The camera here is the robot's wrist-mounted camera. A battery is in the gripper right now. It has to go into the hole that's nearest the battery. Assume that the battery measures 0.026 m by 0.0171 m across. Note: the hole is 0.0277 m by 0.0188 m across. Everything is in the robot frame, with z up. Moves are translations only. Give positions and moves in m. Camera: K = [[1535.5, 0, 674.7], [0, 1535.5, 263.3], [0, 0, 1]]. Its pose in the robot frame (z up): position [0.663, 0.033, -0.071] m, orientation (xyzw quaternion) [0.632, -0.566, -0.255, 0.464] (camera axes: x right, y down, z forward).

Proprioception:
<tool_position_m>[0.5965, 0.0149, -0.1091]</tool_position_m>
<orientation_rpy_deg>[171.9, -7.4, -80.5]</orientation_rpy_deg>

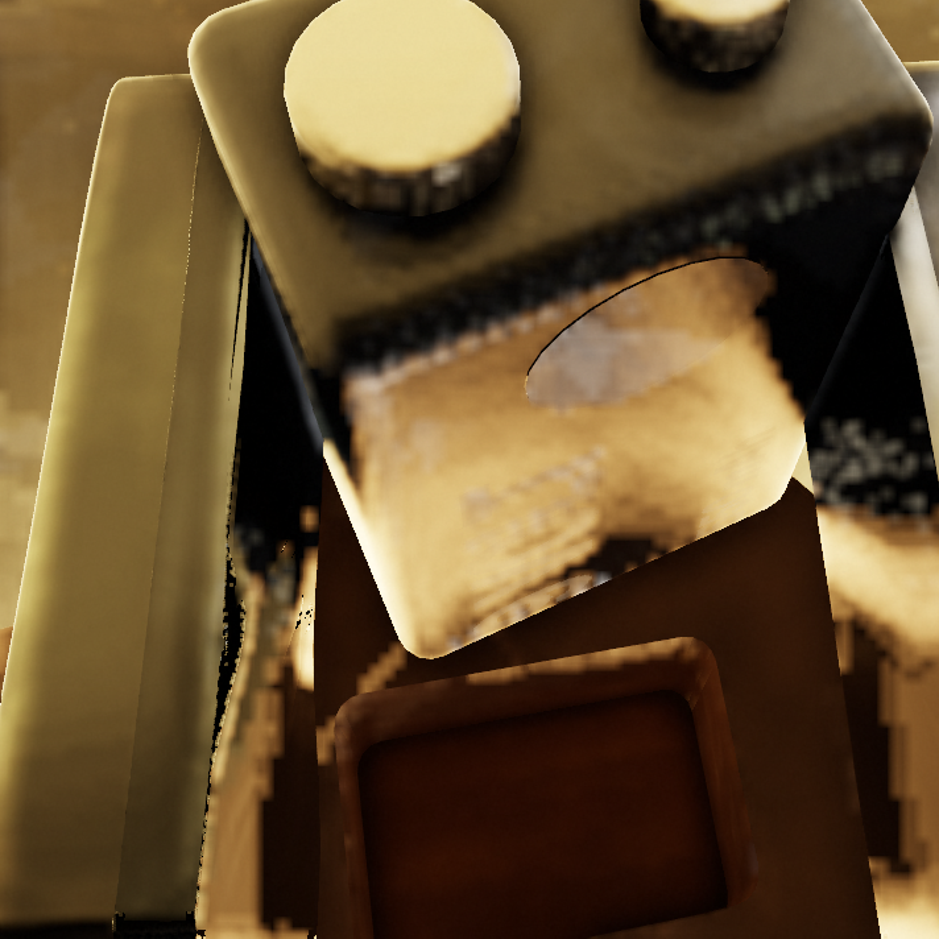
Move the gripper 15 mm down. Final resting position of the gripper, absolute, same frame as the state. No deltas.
[0.5965, 0.0149, -0.1241]
